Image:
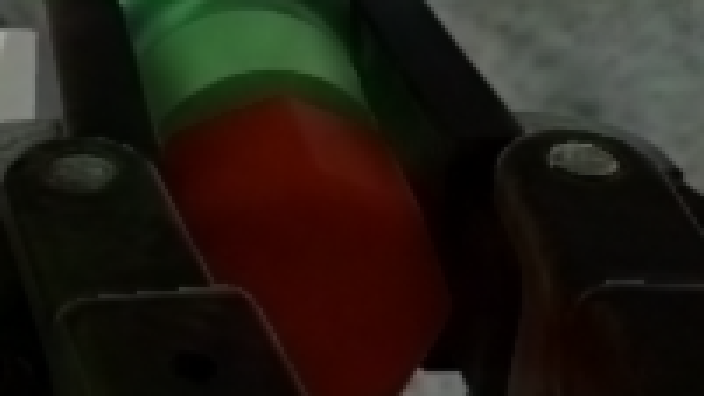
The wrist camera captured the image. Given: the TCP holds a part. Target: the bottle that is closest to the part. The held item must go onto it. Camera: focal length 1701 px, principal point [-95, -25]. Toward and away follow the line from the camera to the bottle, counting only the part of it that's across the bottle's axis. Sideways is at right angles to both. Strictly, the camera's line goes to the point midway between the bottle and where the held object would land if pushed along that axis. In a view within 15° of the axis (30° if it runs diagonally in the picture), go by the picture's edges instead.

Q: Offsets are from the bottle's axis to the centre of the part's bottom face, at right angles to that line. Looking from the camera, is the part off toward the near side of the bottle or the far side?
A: Far side
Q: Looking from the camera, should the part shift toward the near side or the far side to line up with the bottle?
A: Near side
